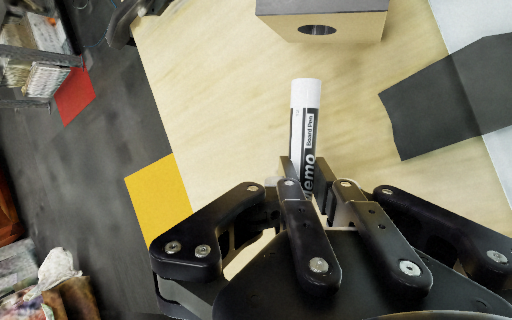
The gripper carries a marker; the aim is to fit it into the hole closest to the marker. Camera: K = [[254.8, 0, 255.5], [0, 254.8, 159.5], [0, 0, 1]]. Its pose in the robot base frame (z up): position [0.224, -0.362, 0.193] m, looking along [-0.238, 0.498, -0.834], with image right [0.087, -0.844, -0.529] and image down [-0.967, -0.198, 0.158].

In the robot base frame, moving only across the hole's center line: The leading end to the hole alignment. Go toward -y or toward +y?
-y

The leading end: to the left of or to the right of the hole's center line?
left

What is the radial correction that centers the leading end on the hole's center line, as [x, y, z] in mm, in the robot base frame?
[0.0, -3.0, 1.3]

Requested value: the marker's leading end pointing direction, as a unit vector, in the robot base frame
[0.99, 0.10, -0.07]

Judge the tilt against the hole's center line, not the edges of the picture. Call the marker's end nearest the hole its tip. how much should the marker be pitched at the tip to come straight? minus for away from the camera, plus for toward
+6°

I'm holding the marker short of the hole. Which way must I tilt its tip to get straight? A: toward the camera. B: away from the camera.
A

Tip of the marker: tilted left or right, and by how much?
Left by 4°

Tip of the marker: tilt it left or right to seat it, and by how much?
Right by 4°

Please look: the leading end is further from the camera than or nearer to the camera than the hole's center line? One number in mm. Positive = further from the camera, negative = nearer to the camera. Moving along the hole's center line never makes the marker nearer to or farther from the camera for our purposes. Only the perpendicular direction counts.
2.3

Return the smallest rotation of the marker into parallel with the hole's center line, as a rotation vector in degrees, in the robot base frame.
[0, -4, -6]

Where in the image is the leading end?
[306, 80]

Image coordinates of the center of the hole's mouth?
[316, 30]

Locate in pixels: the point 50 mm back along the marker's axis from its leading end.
[301, 160]

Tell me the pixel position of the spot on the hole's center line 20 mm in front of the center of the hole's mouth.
[311, 66]

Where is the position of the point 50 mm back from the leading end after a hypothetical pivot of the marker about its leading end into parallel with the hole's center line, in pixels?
[296, 158]

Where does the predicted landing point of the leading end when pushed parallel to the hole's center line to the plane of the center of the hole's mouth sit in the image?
[312, 31]
